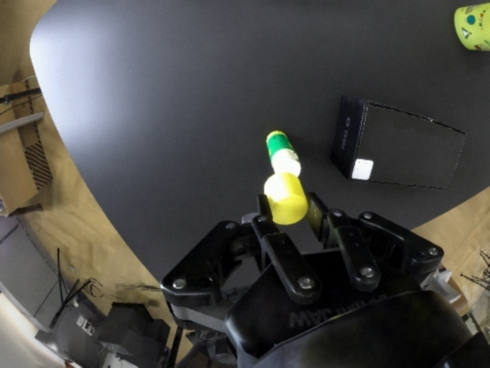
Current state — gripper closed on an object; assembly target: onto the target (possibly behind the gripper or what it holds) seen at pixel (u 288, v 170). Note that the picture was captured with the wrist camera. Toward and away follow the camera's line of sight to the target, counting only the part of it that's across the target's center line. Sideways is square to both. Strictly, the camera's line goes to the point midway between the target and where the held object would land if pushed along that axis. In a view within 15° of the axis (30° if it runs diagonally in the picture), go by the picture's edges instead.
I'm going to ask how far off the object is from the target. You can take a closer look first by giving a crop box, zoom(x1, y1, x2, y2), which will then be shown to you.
zoom(230, 150, 330, 250)
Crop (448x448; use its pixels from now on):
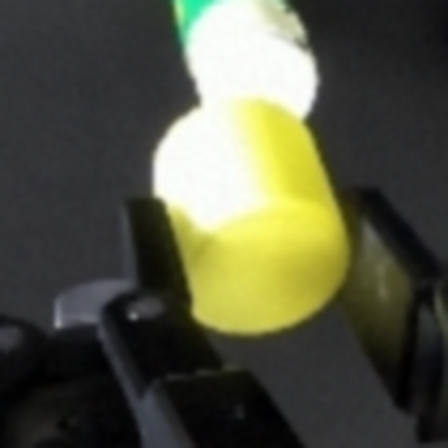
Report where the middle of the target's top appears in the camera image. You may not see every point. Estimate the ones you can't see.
(261, 91)
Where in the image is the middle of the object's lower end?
(235, 166)
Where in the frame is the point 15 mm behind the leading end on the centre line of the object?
(248, 218)
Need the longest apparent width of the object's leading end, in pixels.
164
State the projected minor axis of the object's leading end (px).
129
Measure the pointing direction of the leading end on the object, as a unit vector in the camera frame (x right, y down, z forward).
[-0.03, -0.59, 0.81]
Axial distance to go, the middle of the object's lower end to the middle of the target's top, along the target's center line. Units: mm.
36 mm
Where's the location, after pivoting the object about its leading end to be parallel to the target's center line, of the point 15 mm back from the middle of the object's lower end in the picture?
(244, 206)
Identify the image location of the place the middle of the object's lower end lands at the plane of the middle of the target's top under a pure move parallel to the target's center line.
(216, 91)
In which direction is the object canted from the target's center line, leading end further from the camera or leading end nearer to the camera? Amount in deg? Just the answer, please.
10° nearer
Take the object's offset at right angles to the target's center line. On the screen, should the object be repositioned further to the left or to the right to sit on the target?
It should be repositioned further to the right.
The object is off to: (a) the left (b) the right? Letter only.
a
